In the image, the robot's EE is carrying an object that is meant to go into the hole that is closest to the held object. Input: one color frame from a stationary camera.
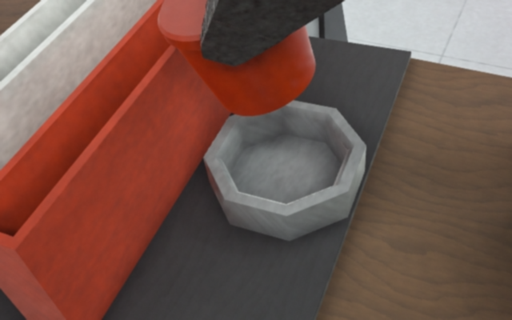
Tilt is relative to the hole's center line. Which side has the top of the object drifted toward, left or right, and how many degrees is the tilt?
Left, 17°

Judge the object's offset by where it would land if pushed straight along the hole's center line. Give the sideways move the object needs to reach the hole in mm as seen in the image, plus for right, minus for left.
+3 mm

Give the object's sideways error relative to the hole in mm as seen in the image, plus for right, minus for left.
-3 mm
